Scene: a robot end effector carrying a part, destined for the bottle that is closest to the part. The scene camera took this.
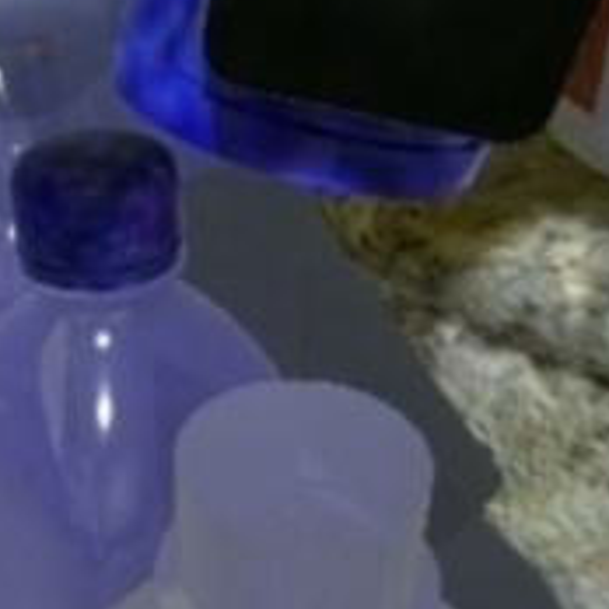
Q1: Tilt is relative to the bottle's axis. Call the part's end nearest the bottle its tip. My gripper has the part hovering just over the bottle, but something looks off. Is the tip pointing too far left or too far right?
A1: Too far left.
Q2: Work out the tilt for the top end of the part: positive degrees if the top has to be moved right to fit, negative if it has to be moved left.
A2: -15°
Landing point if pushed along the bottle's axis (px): (280, 443)
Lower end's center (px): (293, 116)
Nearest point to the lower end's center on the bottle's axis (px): (319, 121)
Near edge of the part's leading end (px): (290, 181)
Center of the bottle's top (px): (301, 452)
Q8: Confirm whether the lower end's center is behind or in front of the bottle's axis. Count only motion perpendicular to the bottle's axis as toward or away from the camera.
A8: Behind
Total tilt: 15°
